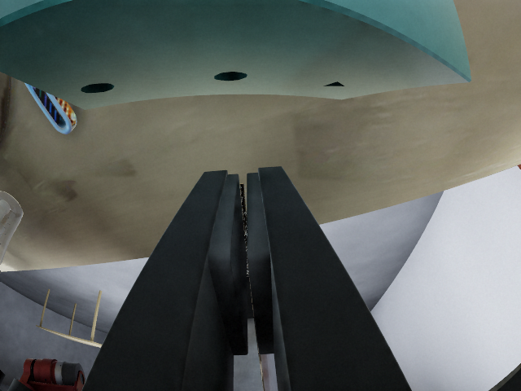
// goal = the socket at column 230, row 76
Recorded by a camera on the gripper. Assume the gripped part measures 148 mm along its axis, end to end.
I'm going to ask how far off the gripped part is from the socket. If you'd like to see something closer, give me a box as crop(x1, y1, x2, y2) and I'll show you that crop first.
crop(80, 10, 350, 280)
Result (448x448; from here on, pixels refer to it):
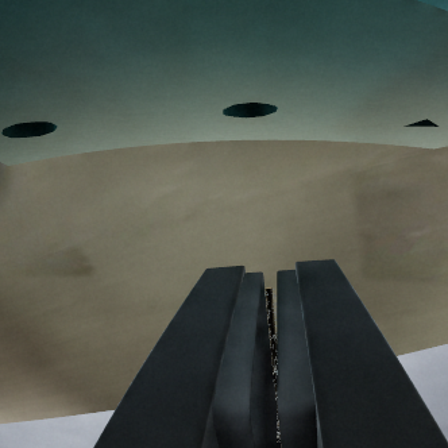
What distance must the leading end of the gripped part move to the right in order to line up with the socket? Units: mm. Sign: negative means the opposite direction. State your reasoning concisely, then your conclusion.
Leading end at (268, 287), socket at (250, 110)
Gap along the axis ≈ 26.3 mm
Pushed straight in, it lands at (258, 129)
Its miss has a component of 7.0 px to the right
Scale that way ≈ 6.8 px/mm
Offset = 7.0 / 6.8 = 1.0 mm
Answer: -1.0
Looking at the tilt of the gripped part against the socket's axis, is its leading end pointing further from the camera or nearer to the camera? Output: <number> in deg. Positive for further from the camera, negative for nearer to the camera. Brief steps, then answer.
If it were straight, the gripped part would be seen about 100° from end-on
It's seen about 106° from end-on
Its rear end leans 106 - 100 = 6° further from the camera, so its leading end points nearer to the camera
Answer: -6
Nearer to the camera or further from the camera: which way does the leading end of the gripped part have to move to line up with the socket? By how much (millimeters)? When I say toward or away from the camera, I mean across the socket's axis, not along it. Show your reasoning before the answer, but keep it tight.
Leading end at (268, 287), socket at (250, 110)
Gap along the axis ≈ 26.3 mm
Pushed straight in, it lands at (258, 129)
Its miss has a component of 19.4 px further from the camera
Scale that way ≈ 1.64 px/mm
Offset = 19.4 / 1.64 = 11.8 mm
Answer: Nearer, 11.8 mm
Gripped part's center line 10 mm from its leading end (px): (273, 343)
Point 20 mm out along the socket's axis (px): (259, 257)
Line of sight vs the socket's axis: 74 deg
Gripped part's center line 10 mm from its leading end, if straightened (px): (273, 345)
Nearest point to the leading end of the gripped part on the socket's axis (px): (263, 303)
